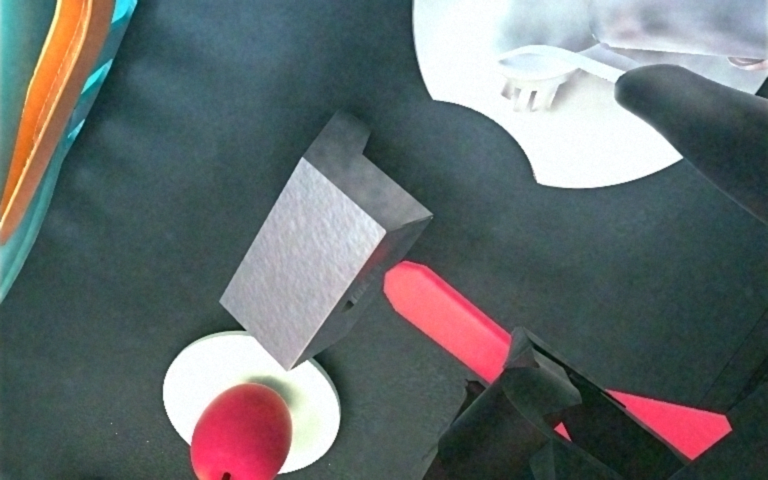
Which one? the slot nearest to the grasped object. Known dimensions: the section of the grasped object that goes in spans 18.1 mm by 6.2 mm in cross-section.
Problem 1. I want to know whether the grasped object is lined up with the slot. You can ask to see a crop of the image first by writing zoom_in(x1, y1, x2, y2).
zoom_in(230, 160, 510, 440)
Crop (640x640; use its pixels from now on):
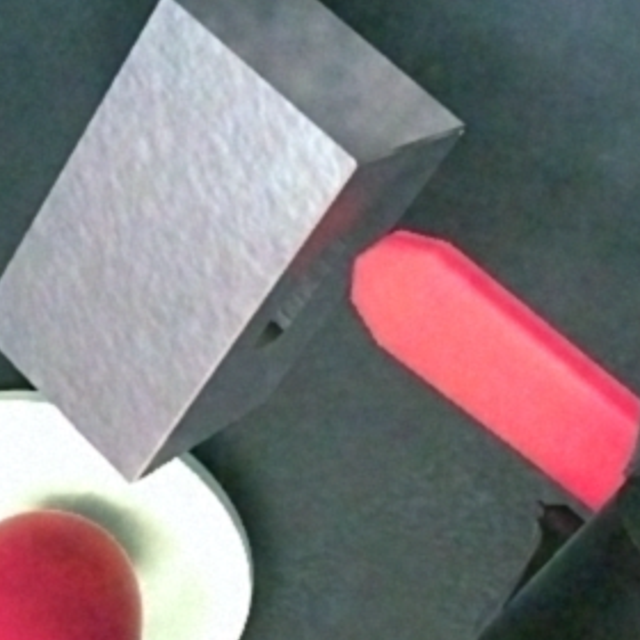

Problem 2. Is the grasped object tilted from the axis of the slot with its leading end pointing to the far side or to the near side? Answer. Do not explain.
far side

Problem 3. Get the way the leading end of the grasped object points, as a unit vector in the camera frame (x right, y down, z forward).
[-0.73, -0.62, 0.30]

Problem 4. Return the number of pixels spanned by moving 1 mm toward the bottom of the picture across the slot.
6.8

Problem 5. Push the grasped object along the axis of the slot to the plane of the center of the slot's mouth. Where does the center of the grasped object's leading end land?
(348, 234)

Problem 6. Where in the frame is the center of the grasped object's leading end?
(367, 252)

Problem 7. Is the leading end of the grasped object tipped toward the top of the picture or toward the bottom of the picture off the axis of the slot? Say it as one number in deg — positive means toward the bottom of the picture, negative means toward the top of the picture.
1

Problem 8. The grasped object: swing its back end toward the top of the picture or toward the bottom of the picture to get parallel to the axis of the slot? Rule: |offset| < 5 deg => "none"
none

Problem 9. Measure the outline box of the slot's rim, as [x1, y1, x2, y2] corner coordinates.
[252, 232, 352, 350]

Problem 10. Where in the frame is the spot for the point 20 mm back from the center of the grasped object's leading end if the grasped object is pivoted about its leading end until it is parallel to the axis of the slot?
(471, 345)

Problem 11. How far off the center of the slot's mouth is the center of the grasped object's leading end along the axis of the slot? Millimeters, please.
4 mm

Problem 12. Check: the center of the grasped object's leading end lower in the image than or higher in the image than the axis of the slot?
higher

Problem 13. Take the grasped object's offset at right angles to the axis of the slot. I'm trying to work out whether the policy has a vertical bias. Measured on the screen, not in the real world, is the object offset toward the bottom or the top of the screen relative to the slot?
Top

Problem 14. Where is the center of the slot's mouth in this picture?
(302, 292)

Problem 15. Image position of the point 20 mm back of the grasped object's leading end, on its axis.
(472, 343)

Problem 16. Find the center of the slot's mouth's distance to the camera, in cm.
18.3 cm

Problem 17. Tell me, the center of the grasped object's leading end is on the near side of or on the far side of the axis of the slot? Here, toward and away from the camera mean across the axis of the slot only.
near side
